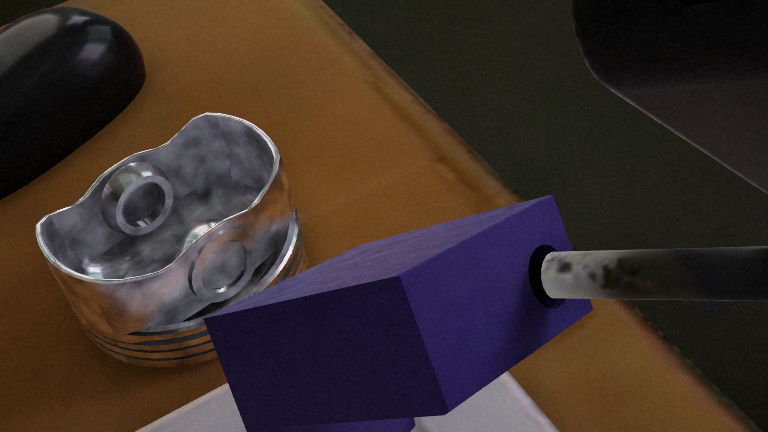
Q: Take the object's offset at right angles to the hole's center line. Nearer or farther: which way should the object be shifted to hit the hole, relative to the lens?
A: Farther

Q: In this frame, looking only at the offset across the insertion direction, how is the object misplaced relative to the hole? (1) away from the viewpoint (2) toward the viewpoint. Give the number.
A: 2

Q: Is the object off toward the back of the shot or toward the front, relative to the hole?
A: Toward the front

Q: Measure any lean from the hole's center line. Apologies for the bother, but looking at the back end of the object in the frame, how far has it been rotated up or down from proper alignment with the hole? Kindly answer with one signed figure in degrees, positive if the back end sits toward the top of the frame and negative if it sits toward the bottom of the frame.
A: -8.4°

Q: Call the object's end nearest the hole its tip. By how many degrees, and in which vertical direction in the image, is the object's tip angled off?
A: 8.4° up

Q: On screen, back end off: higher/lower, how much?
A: Lower, 8.4°
